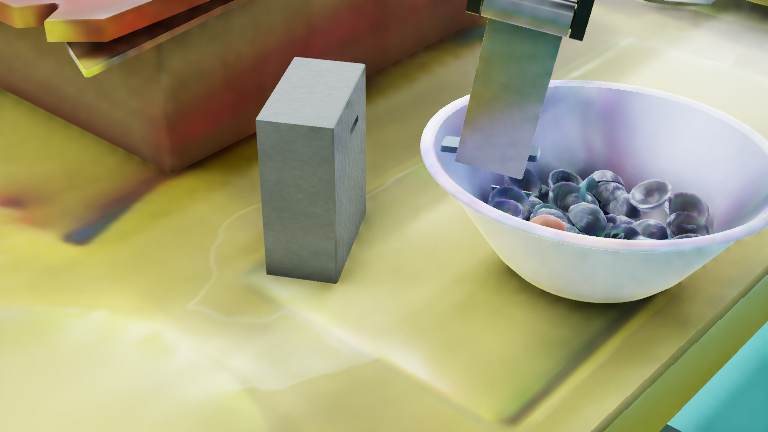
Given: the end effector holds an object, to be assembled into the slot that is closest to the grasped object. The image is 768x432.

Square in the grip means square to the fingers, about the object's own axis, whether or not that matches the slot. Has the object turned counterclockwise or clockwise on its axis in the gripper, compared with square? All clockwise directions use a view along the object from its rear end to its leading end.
Clockwise

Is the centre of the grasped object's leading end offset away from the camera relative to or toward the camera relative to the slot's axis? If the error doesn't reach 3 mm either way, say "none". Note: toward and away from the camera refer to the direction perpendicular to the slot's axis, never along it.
none

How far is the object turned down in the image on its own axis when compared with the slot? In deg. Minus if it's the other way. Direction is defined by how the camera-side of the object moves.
-12.5

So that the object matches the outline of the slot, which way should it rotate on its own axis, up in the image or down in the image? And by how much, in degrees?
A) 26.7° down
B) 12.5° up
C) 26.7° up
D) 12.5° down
D

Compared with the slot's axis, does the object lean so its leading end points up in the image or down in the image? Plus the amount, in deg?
Down, 0.2°
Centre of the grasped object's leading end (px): (442, 143)
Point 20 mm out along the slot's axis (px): (409, 131)
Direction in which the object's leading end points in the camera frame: [-0.97, -0.12, 0.20]
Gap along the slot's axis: 31.9 mm
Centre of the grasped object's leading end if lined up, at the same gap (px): (442, 135)
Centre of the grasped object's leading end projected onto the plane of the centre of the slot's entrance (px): (354, 133)
